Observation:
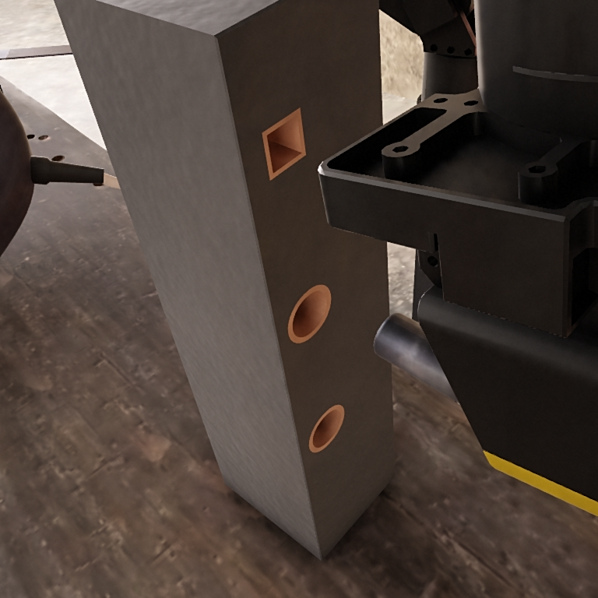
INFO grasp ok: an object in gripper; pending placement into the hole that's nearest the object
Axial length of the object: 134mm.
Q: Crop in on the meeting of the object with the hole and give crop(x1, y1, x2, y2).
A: crop(220, 150, 470, 400)
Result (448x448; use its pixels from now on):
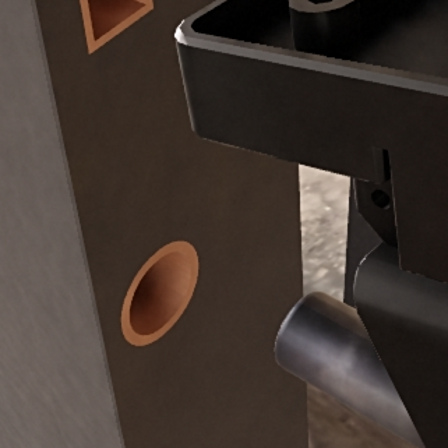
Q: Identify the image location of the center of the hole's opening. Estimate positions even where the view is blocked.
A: [160, 293]
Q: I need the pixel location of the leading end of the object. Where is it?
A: [297, 327]
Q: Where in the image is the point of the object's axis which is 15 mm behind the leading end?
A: [376, 370]
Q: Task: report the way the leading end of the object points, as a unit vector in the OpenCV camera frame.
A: [-0.75, -0.42, 0.52]
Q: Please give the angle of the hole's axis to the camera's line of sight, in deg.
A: 59°
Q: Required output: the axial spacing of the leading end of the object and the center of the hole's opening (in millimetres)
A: 24 mm
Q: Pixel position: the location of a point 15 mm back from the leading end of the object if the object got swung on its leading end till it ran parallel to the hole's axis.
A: [376, 369]
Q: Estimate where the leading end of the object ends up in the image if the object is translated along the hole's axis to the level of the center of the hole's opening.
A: [182, 265]
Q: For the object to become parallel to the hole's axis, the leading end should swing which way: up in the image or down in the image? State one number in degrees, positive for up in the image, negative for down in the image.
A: 0
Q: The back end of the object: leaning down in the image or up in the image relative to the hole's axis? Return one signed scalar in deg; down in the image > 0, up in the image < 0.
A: 0
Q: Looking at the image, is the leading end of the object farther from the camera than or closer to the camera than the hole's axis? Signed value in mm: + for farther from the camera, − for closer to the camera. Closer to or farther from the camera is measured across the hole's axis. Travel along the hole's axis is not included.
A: 2
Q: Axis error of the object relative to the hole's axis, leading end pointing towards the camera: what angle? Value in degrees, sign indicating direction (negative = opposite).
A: 1
